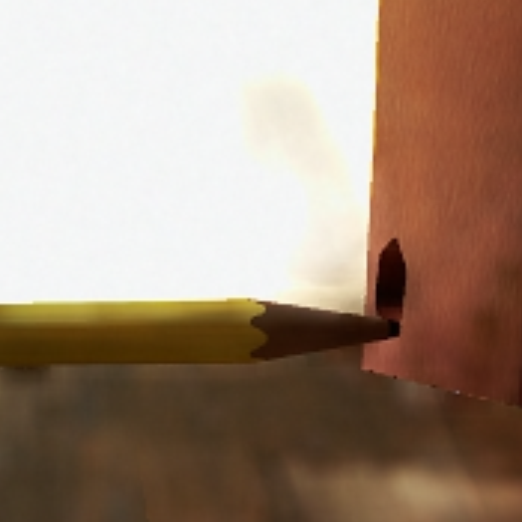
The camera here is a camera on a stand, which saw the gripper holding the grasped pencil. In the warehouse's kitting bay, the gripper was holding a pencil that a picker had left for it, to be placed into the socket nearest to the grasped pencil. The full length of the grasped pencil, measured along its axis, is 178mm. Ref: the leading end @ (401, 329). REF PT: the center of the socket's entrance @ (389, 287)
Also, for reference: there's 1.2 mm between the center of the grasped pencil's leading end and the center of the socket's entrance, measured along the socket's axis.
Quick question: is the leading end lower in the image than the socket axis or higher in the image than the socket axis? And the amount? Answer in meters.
lower, 0.005 m
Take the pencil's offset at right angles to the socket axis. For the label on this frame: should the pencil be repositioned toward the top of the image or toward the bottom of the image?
Top
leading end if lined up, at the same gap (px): (380, 286)
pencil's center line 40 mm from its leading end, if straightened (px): (44, 317)
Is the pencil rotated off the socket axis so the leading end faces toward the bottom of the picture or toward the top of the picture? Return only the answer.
up
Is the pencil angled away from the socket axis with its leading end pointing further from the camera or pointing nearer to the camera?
nearer
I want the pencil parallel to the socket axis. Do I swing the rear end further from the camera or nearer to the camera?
nearer
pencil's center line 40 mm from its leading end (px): (45, 333)
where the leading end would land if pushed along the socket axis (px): (411, 329)
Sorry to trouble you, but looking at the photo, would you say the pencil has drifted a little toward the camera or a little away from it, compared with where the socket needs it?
toward
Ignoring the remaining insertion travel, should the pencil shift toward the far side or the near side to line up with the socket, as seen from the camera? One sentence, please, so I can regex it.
It should shift toward the far side.
